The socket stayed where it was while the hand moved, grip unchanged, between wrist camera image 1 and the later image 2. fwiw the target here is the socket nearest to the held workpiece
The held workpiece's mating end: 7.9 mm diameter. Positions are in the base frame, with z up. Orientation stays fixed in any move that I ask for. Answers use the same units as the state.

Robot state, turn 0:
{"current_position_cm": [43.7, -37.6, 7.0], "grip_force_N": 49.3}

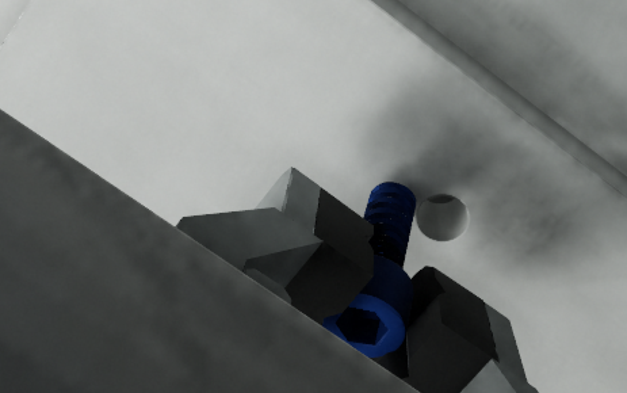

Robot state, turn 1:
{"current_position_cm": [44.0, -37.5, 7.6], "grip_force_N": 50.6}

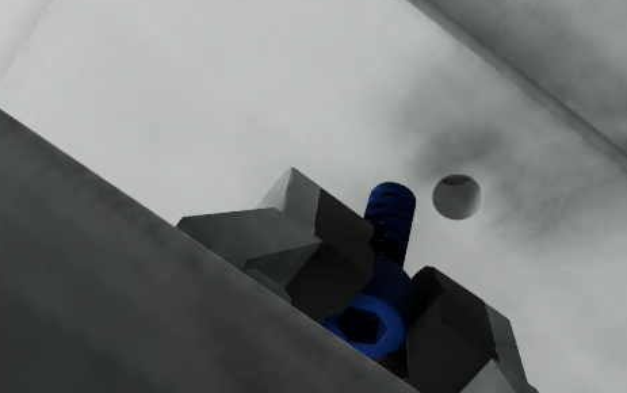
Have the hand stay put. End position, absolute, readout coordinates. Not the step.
[44.0, -37.5, 7.6]

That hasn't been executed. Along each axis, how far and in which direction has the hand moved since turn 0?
[0.3, 0.1, 0.6]

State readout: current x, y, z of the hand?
[44.0, -37.5, 7.6]
